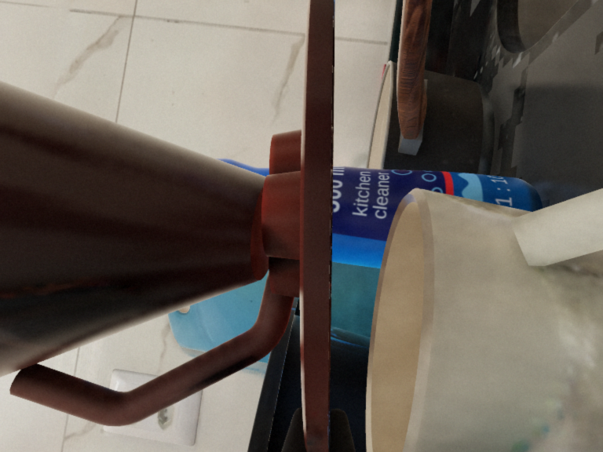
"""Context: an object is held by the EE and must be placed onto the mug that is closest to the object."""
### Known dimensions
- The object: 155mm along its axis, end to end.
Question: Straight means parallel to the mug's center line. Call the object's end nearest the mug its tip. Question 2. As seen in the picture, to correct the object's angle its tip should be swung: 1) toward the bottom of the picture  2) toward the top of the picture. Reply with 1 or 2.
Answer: 1
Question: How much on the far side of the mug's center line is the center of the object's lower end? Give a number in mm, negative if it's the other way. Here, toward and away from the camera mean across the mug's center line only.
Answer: 0.5
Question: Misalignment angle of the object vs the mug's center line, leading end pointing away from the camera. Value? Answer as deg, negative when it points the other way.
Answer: -1
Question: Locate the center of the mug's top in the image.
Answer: (388, 334)
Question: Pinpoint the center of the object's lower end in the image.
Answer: (332, 214)
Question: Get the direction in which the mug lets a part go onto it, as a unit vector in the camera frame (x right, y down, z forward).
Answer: [0.99, 0.13, -0.07]
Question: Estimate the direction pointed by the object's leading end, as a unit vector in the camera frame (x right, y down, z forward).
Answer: [1.00, 0.01, -0.07]
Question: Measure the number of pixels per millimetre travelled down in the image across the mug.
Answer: 3.5
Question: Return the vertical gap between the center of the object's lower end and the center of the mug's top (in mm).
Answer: 21.0
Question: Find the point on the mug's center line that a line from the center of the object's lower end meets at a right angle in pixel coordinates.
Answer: (317, 323)
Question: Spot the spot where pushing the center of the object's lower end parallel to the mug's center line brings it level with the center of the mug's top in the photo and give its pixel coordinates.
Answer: (401, 223)
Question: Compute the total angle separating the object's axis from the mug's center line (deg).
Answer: 7
